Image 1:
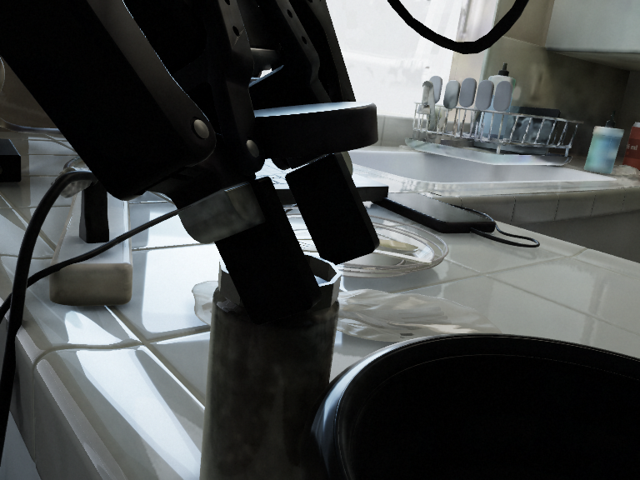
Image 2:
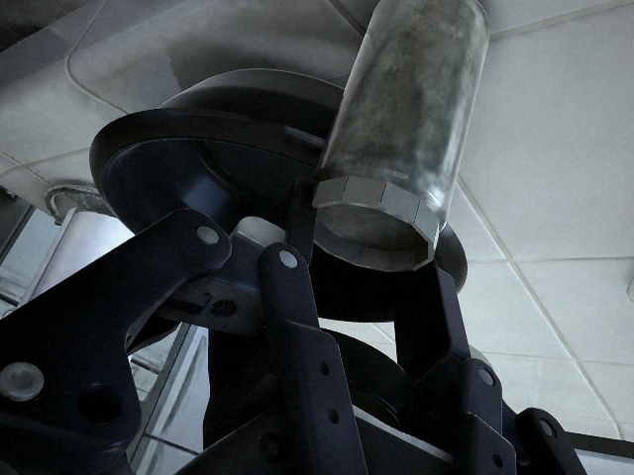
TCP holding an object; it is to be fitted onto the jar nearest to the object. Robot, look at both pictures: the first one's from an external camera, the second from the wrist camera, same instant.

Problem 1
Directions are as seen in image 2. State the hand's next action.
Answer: Swing the object's back end 12° away from the camera, pivoting on its leading end. Shift the object 0.0030 m toward the camera. Then push it straight on.

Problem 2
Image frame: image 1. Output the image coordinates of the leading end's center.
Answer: (303, 146)

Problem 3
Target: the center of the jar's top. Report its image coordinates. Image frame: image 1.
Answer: (280, 266)

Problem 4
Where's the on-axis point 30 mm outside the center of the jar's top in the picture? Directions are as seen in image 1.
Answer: (290, 172)

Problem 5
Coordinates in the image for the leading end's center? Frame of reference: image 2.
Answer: (327, 372)

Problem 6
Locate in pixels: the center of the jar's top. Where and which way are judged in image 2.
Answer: (366, 239)

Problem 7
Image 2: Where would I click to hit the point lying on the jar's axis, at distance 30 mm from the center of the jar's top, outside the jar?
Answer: (336, 338)

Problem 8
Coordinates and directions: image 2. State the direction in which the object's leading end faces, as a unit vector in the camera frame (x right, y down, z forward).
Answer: [0.29, -0.74, 0.60]

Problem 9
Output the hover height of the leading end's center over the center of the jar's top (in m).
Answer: 0.0382 m

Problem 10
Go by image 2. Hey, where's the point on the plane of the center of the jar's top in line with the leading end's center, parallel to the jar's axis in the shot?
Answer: (365, 244)

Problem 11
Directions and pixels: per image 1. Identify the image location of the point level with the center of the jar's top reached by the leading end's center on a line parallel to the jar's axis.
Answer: (290, 267)
